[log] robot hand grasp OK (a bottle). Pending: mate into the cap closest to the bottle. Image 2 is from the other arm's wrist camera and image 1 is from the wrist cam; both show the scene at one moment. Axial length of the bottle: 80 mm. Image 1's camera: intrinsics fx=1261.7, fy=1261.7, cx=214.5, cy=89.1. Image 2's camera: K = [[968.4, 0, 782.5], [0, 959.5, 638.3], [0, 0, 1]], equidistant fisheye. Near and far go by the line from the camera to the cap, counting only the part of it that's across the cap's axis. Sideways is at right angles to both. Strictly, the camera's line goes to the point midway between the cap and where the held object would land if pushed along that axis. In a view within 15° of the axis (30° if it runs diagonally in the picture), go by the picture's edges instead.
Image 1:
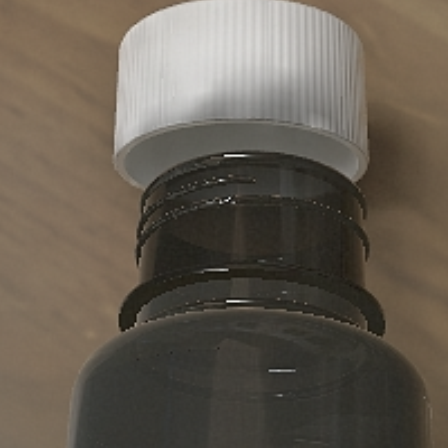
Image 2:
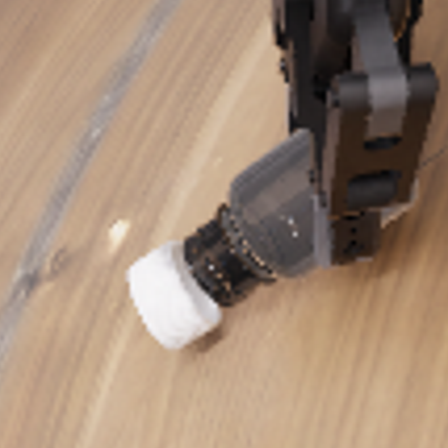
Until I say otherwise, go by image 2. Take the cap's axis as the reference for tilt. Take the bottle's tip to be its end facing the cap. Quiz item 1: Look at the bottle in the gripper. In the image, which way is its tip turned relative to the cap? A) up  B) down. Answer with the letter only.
B
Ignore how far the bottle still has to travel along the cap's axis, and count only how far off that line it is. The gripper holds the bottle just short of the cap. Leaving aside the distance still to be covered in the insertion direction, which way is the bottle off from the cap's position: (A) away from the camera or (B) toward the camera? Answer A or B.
A
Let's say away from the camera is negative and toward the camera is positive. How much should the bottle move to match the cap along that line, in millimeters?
+2 mm
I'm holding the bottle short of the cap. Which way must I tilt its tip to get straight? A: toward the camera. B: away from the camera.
A
